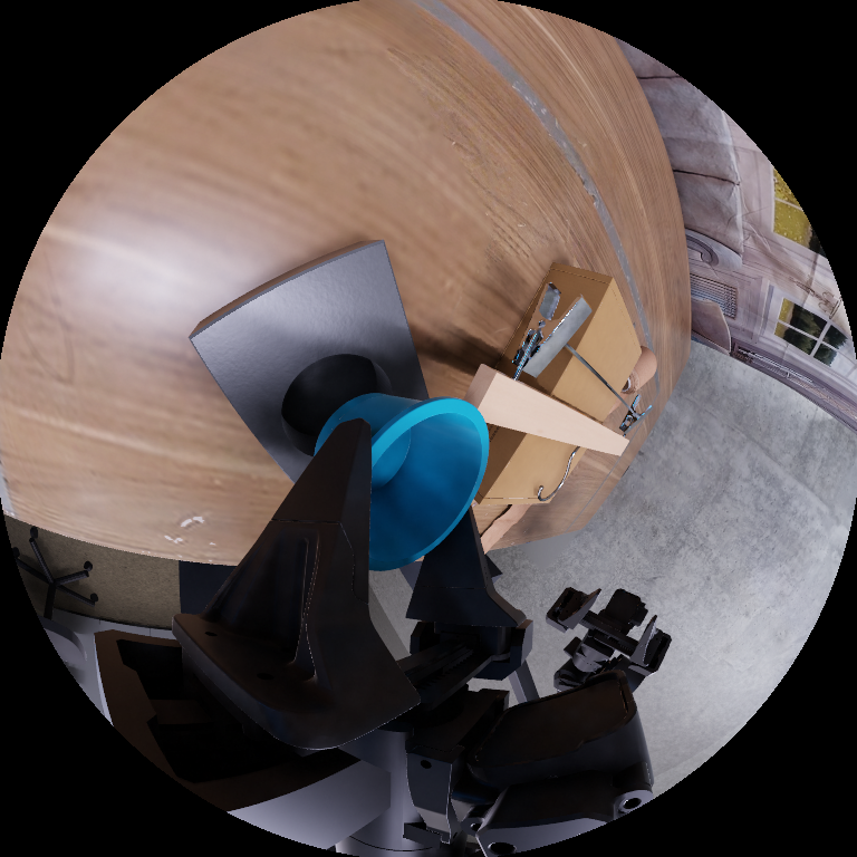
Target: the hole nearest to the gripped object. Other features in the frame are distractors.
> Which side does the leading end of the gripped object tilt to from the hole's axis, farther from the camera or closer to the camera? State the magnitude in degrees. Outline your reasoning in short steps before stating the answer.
Leading end at x=366, y=448
30 mm back along its center line: x=406, y=479
If it were straight, that would be at x=394, y=490
The difference has a component of 0.8 px closer to the camera
At about 1.56 px/mm, that's 0.8 / 1.56 = 0.5 mm
Its back end leans asin(0.5 / 30) = 1° that way, so its leading end points farther from the camera
Final answer: 1° farther
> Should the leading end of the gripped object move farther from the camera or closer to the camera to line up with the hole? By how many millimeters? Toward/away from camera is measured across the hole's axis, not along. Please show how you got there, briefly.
Leading end at x=366, y=448, hole at x=339, y=410
Gap along the axis ≈ 30.9 mm
Pushed straight in, it lands at x=346, y=417
Its miss has a component of 8.8 px farther from the camera
Scale that way ≈ 1.52 px/mm
Offset = 8.8 / 1.52 = 5.8 mm
Final answer: 5.8 mm closer
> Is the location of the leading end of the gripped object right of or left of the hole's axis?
right
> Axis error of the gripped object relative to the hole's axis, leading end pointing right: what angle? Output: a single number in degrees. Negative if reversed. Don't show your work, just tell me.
-13
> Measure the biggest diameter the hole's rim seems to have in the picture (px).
117
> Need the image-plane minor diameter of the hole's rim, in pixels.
98
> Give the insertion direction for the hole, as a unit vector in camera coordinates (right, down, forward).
[-0.51, -0.51, 0.69]
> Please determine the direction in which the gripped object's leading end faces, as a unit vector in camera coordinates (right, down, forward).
[-0.68, -0.36, 0.64]
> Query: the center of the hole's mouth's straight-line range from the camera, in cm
16.3 cm
